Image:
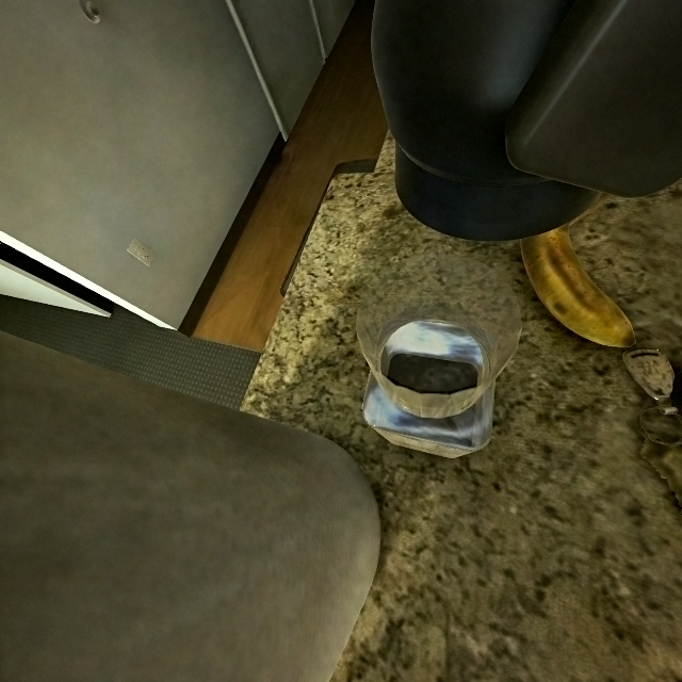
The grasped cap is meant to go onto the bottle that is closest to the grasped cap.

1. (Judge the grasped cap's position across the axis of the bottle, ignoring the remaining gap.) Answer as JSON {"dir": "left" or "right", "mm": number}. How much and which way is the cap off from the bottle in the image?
{"dir": "right", "mm": 8.4}
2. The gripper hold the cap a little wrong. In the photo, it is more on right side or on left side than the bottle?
Right side
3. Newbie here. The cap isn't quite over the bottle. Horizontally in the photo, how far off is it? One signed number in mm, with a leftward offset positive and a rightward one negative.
-8.4 mm
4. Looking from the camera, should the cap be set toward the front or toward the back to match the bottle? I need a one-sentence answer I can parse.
It should be set toward the front.
